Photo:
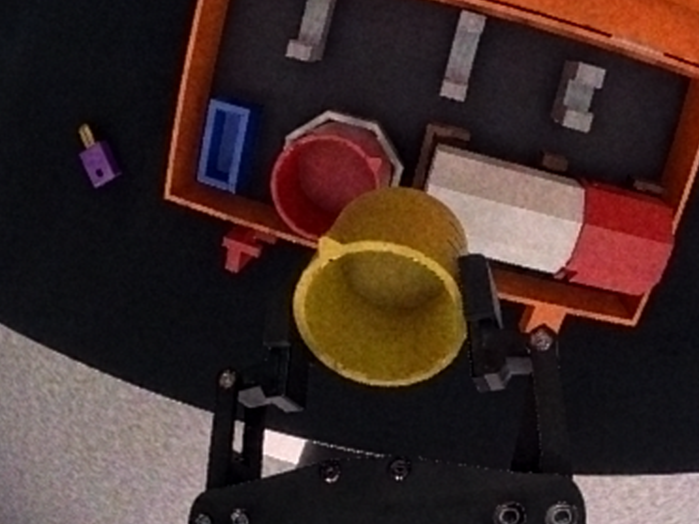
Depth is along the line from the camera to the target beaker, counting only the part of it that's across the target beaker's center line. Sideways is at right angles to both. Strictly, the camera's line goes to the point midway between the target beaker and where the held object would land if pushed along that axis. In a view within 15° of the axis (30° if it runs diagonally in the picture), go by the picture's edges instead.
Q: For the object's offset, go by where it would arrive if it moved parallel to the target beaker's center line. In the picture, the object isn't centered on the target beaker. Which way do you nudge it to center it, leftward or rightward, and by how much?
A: Leftward, 38 mm
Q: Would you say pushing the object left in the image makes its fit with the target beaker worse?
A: No
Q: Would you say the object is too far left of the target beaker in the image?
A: No
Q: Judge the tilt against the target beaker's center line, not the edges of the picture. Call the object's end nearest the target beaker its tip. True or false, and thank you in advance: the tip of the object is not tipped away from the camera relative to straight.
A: True
